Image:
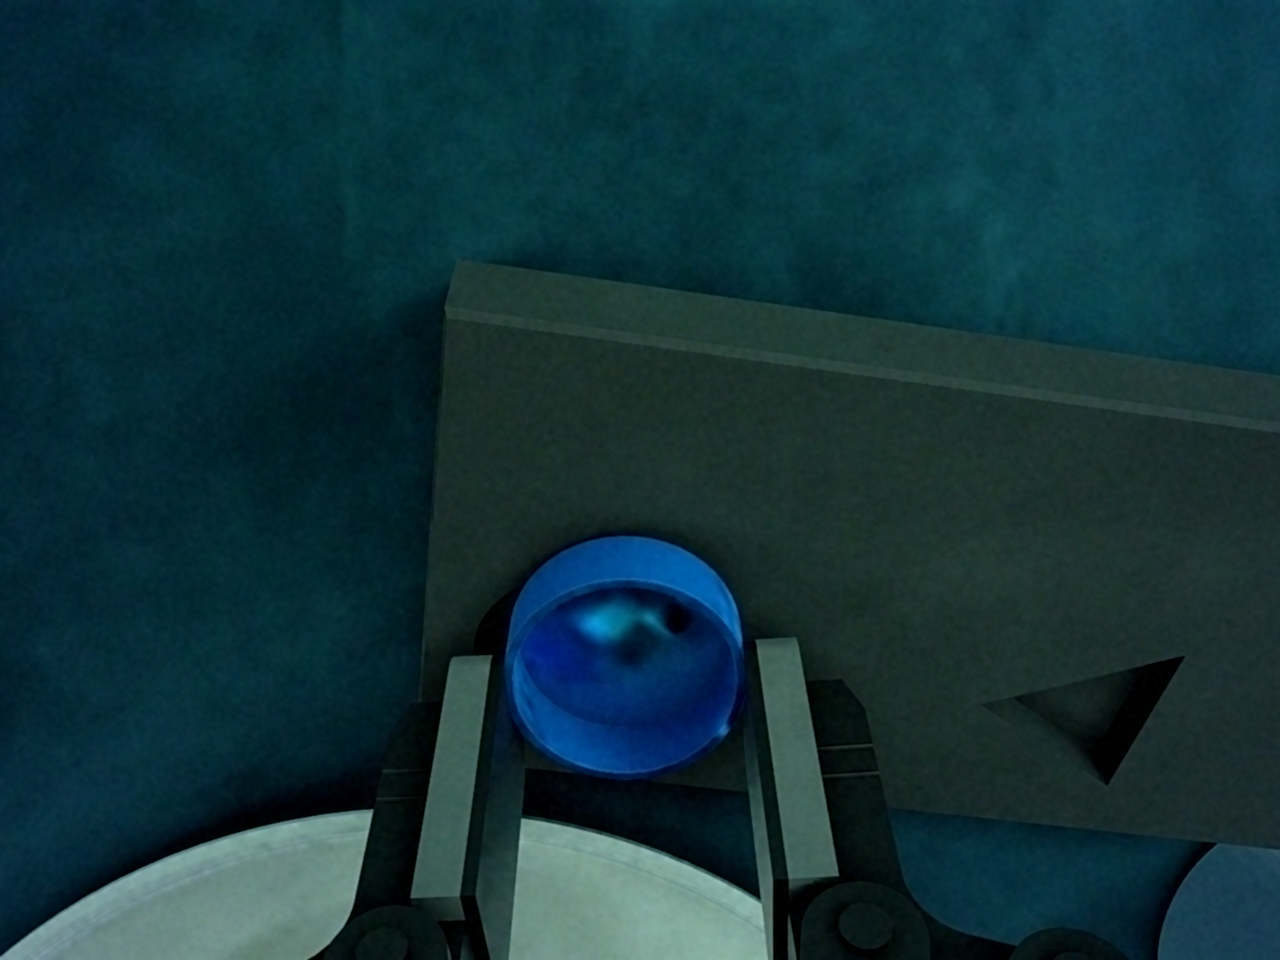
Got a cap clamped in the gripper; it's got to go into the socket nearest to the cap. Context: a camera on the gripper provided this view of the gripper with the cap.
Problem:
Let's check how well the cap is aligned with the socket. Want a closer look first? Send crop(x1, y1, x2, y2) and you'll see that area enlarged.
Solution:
crop(270, 270, 890, 890)
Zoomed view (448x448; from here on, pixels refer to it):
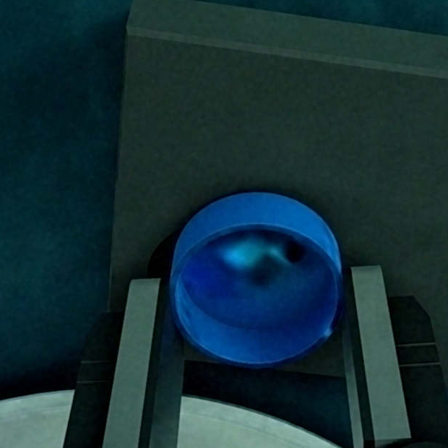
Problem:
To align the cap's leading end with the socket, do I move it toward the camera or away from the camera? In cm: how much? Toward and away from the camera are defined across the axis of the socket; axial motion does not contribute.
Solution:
1.01 cm away
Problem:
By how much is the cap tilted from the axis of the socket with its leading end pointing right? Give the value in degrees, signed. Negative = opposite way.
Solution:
-1
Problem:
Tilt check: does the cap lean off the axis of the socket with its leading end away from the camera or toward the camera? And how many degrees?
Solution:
12 degrees away
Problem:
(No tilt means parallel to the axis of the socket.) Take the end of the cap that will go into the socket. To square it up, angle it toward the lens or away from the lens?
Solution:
Toward the lens
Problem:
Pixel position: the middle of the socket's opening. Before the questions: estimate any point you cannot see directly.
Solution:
[232, 281]
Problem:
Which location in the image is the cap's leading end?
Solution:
[256, 264]
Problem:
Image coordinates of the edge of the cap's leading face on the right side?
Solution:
[339, 267]
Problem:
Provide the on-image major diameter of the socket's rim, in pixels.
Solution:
171
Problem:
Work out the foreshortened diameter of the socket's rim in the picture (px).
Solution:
119
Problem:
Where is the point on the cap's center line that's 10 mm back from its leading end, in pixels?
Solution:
[256, 296]
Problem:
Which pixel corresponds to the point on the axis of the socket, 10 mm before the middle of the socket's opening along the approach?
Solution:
[229, 320]
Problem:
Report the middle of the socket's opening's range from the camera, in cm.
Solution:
17.6 cm
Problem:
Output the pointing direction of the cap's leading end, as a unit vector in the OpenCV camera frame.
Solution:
[-0.01, -0.44, 0.90]
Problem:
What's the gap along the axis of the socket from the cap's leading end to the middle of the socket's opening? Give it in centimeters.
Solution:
0.52 cm
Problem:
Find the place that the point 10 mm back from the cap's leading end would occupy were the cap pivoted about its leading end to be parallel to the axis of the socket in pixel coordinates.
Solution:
[255, 305]
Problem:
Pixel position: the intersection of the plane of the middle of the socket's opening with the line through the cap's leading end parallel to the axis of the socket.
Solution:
[257, 244]
